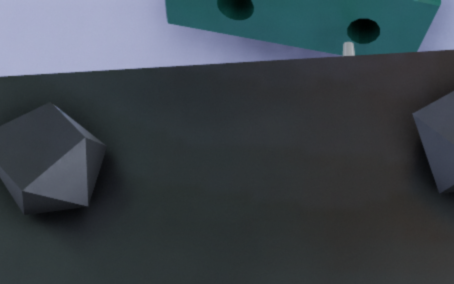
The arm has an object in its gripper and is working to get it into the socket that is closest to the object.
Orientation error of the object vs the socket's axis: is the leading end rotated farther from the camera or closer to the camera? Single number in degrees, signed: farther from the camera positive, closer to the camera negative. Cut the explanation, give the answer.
-13.4
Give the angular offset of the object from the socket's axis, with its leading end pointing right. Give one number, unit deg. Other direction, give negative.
-1.6
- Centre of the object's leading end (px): [348, 44]
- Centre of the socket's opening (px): [363, 31]
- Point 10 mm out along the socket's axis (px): [364, 75]
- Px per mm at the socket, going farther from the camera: 4.0
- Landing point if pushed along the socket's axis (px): [348, 31]
